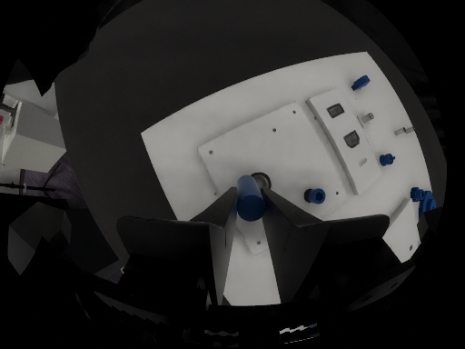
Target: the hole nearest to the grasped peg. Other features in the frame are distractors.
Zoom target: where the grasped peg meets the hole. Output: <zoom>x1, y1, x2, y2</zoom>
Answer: <zoom>210, 120, 310, 220</zoom>
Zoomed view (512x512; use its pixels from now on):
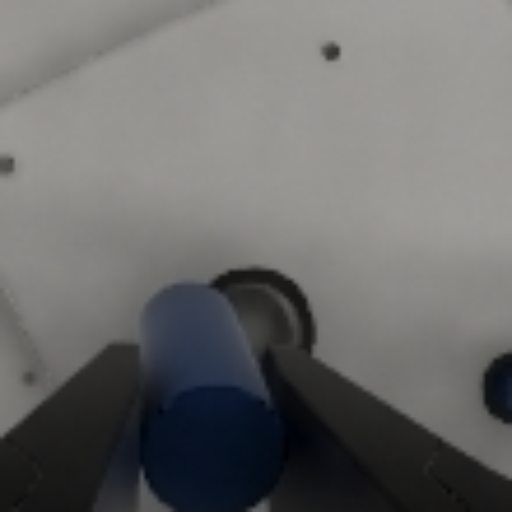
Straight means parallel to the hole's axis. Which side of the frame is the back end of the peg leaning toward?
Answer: Left
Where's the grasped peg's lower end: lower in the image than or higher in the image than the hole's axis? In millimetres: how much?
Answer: higher, 0.6 mm
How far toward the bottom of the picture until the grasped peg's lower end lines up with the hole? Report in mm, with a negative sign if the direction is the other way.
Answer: 0.6
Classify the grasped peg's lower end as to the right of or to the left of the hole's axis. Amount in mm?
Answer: left, 11.0 mm
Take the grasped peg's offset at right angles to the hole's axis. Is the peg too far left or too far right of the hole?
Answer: left
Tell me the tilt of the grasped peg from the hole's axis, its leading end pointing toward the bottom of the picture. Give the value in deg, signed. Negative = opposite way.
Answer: -17.9
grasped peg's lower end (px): (188, 329)
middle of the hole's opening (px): (251, 333)
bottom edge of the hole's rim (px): (251, 384)
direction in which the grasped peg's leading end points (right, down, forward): [0.02, -0.21, 0.98]
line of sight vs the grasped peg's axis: 16.0°
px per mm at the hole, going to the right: 5.9
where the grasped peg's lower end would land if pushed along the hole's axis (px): (186, 330)
